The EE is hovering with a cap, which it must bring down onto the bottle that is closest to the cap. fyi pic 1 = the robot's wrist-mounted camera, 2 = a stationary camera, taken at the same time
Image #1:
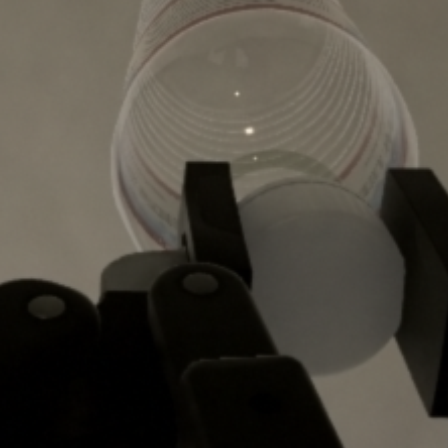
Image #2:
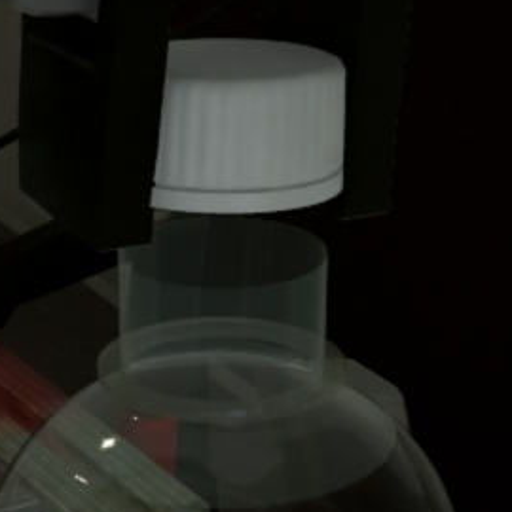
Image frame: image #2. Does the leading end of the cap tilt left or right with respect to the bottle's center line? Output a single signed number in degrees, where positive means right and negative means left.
-1
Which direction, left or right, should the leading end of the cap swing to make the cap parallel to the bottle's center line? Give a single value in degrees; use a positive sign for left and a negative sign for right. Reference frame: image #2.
-1
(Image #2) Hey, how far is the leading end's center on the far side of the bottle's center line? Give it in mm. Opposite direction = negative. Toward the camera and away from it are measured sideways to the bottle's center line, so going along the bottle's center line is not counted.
4.6
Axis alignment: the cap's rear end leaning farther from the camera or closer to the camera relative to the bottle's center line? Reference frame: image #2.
Farther
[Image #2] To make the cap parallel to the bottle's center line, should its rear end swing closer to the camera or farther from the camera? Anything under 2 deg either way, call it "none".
Closer
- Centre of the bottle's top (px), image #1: (273, 230)
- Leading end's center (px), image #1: (300, 259)
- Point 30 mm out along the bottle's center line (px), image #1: (289, 308)
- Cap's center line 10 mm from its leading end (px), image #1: (310, 284)
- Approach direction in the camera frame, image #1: [0.06, -0.34, 0.94]
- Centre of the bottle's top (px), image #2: (221, 360)
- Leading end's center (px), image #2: (221, 183)
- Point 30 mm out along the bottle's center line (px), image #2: (222, 116)
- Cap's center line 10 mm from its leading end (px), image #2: (223, 99)
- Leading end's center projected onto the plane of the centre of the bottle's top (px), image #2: (220, 345)
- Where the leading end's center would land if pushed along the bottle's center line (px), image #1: (288, 210)
